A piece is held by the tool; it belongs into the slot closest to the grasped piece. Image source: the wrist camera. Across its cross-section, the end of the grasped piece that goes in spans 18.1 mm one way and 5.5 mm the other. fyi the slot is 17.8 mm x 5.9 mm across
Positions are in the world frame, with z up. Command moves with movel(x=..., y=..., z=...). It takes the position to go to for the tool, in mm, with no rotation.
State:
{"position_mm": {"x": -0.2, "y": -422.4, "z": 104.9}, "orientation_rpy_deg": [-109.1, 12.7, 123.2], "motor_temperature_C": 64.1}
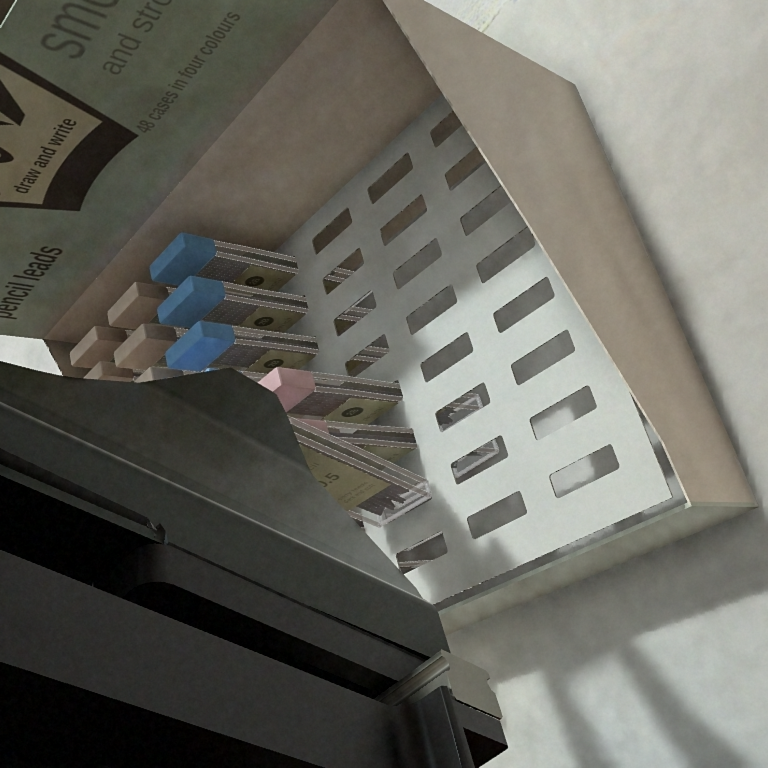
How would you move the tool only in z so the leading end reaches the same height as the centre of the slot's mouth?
movel(x=-0.2, y=-422.4, z=101.7)
